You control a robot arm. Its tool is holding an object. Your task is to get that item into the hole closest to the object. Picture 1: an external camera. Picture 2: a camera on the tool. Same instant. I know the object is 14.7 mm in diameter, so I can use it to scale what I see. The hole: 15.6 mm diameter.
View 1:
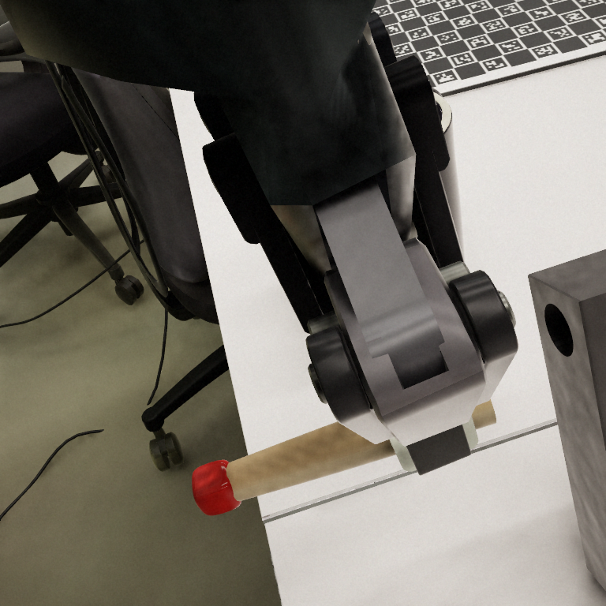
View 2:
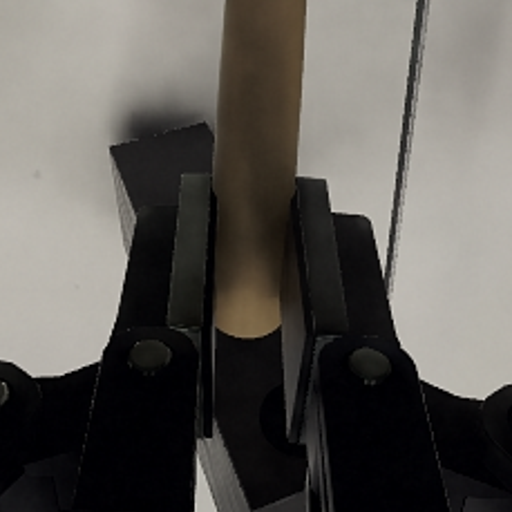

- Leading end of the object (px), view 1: (485, 397)
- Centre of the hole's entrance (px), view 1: (558, 330)
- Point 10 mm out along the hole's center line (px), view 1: (525, 341)
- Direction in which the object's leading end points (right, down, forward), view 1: [0.94, -0.33, -0.07]
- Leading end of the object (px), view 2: (245, 306)
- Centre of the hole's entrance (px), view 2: (299, 417)
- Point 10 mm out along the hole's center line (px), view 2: (300, 387)
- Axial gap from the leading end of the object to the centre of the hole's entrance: 27 mm
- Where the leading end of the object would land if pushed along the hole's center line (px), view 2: (248, 391)
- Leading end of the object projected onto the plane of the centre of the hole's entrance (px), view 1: (576, 366)

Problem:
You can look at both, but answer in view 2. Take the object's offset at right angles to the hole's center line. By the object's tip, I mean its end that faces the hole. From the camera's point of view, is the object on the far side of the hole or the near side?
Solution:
The far side

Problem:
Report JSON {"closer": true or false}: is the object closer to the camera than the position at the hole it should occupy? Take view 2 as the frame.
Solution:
{"closer": false}

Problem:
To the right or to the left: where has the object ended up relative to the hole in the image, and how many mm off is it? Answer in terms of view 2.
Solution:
To the left, 10 mm

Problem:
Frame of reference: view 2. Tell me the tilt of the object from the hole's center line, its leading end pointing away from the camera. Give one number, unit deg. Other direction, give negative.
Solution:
-5

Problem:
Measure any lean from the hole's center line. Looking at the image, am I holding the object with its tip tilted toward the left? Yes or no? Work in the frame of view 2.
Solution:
Yes

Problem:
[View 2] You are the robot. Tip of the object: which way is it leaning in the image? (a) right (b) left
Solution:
b

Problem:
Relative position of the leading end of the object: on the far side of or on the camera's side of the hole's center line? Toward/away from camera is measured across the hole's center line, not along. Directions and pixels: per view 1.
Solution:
Camera's side

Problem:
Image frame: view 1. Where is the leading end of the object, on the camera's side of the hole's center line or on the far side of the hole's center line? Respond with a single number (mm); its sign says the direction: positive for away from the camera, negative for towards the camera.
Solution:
-2
